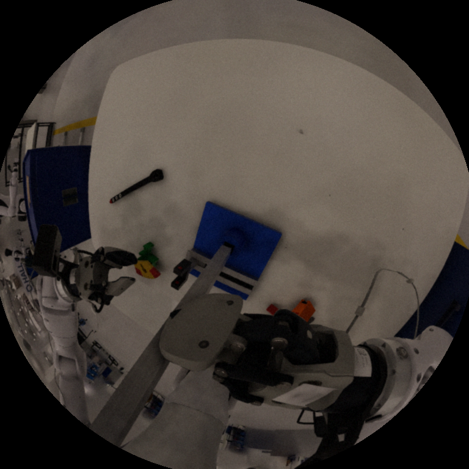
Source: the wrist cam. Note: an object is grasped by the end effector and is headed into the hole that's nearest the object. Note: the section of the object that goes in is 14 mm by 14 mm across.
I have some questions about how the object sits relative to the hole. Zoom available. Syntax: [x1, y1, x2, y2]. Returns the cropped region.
[160, 200, 260, 300]
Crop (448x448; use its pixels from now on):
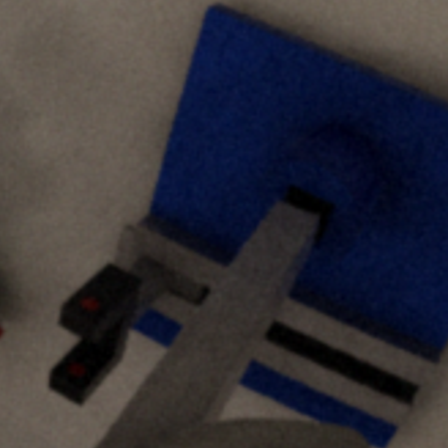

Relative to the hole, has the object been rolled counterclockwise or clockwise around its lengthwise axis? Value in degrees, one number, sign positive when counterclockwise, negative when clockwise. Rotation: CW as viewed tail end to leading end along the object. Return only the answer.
5.3

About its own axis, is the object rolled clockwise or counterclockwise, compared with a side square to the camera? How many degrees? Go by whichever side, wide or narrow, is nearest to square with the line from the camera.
15.2° counterclockwise

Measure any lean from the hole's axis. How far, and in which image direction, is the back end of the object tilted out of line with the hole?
2.2° to the right

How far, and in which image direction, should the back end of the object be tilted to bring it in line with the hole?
2.2° to the left

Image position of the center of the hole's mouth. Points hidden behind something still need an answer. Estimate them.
[304, 215]

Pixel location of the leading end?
[293, 227]

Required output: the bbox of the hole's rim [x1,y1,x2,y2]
[274, 185, 334, 245]

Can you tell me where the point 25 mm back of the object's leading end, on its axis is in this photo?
[269, 265]

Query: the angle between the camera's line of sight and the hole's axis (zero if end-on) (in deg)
29.1

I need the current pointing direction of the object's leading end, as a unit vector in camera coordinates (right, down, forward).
[0.21, -0.32, 0.92]

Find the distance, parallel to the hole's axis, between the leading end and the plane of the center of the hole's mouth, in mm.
10 mm

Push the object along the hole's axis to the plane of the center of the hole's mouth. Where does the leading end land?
[302, 214]
